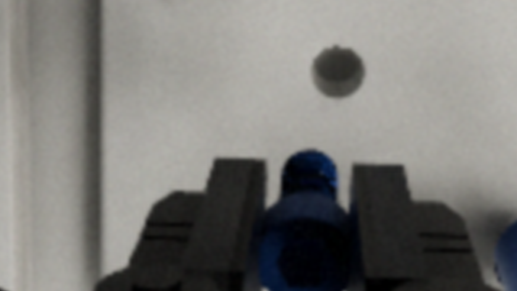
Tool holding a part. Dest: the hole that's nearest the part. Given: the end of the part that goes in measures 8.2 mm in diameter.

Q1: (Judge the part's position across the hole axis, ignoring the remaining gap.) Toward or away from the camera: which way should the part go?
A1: Toward the camera

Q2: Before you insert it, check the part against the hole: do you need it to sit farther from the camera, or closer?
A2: Closer

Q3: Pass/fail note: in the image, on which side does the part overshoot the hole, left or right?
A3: Left
